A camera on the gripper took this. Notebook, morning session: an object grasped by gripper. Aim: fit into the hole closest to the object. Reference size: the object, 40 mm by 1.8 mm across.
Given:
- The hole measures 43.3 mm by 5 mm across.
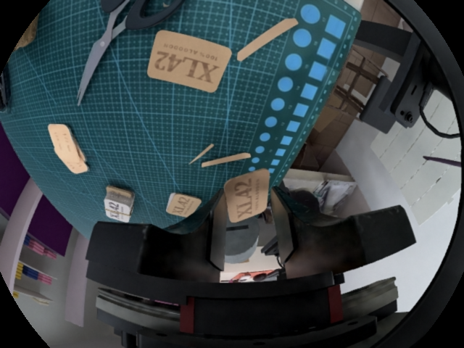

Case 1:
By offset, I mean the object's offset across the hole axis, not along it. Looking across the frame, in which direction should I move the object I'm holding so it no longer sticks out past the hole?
To the left.
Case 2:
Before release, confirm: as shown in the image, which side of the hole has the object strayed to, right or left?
Right
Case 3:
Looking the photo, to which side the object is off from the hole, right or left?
Right
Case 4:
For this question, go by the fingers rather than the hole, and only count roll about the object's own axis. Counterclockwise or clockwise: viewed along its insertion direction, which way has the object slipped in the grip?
It has slipped counterclockwise in the grip.
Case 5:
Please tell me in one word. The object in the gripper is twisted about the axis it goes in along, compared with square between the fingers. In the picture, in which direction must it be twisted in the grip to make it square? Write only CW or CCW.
CW
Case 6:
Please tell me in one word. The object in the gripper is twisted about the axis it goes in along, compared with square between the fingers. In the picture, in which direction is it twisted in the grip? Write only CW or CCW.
CCW
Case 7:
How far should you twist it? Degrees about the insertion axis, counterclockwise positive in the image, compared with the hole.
-16.0
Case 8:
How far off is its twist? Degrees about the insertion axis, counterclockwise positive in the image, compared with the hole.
+16.0
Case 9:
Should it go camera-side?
No.
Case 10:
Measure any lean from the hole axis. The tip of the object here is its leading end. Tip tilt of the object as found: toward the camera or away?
As found, the tip is tilted 6.6° toward the camera.
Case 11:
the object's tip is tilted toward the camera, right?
yes
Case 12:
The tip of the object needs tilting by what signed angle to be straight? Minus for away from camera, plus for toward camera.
-6.6°
